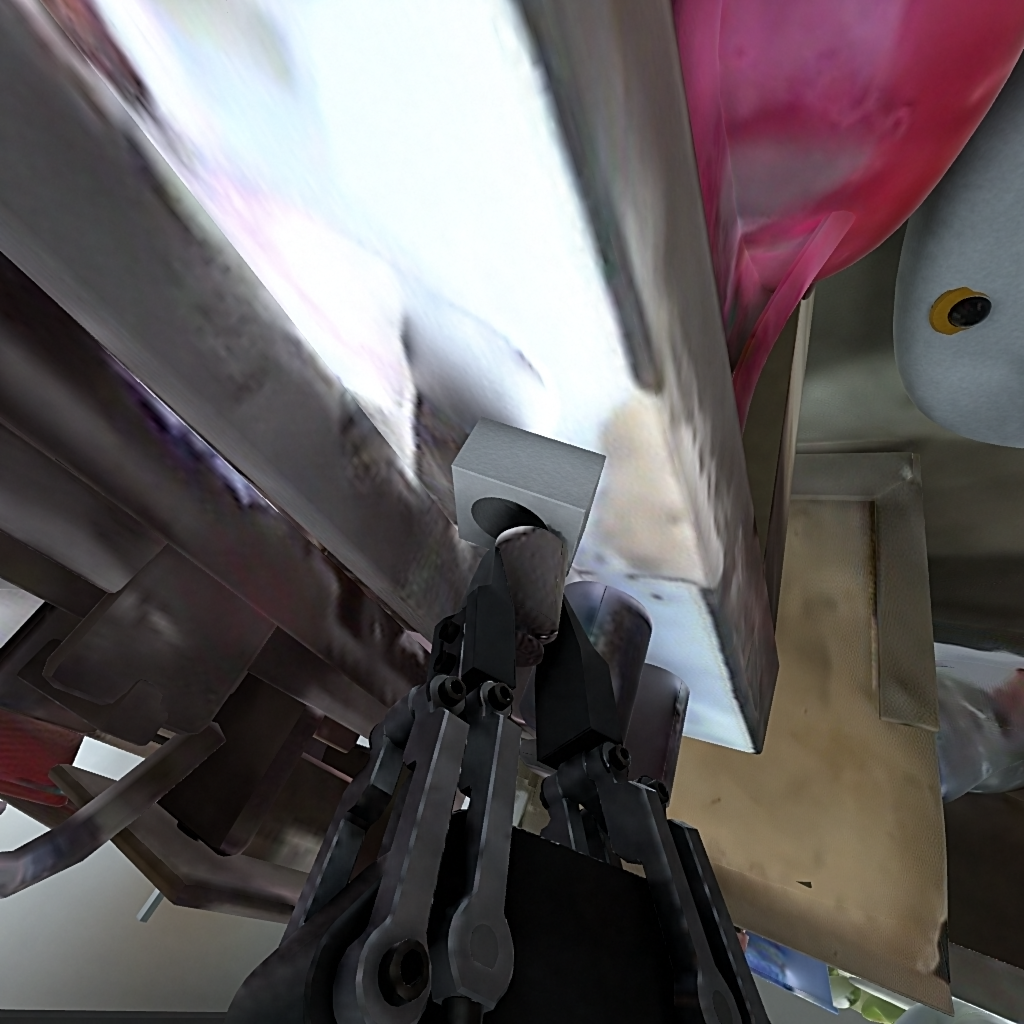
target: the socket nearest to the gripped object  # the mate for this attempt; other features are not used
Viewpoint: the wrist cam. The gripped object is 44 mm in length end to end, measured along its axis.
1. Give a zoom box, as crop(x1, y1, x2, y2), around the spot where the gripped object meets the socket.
crop(430, 400, 700, 670)
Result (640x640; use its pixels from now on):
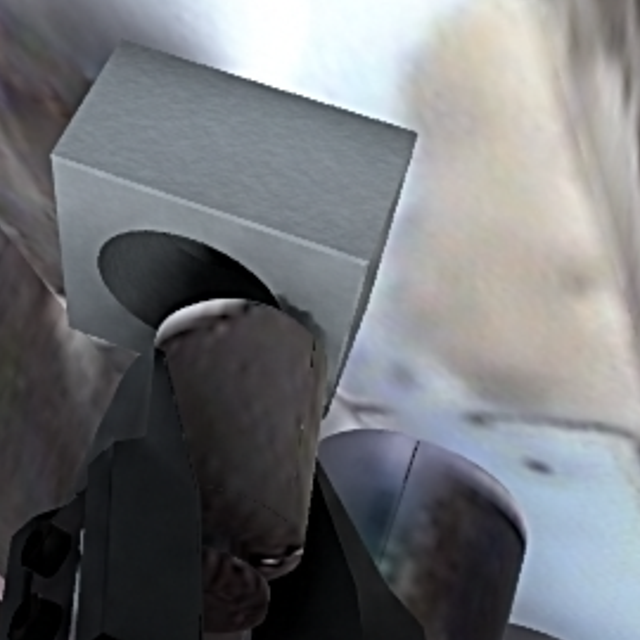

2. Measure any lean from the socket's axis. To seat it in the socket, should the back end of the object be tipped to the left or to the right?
left

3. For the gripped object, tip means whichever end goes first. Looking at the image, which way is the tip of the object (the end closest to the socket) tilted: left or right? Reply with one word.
left

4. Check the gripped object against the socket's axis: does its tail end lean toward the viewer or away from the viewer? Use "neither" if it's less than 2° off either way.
Toward

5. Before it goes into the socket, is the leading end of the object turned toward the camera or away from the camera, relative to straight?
away
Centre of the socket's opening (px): (188, 294)
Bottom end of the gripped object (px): (243, 344)
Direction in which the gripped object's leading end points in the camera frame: [0.19, -0.72, 0.66]
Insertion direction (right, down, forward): [0.37, -0.76, 0.54]
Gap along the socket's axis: 4.7 mm
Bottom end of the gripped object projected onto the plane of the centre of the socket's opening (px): (254, 320)
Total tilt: 12°
